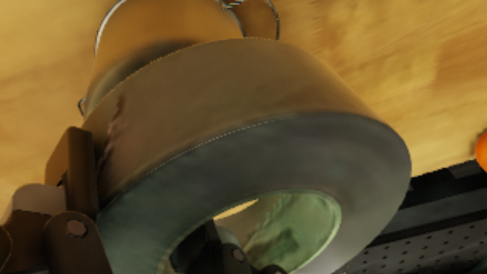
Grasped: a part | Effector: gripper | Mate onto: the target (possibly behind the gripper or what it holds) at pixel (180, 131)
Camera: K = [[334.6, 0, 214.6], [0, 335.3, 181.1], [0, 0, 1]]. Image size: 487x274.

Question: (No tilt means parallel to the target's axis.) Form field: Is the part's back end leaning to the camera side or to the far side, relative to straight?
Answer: The back end leans 3° to the far side.
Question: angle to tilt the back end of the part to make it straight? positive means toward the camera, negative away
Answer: +3°
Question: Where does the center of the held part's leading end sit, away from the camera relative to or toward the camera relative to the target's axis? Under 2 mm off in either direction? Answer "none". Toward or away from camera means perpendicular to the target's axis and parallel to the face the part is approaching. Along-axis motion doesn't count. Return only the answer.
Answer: Away
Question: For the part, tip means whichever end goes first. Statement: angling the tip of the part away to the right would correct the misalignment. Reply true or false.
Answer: true
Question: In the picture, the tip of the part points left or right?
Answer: left
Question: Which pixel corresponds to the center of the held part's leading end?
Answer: [218, 175]
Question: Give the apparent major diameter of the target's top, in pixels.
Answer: 184 px
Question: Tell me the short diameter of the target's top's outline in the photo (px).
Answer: 149 px
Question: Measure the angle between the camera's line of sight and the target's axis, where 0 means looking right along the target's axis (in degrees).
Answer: 38°
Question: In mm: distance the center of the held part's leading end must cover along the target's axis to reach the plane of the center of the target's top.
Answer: 16.2 mm
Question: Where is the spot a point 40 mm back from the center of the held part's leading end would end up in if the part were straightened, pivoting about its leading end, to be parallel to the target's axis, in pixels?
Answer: [231, 243]
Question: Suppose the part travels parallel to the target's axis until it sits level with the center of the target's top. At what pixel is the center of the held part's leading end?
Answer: [214, 154]
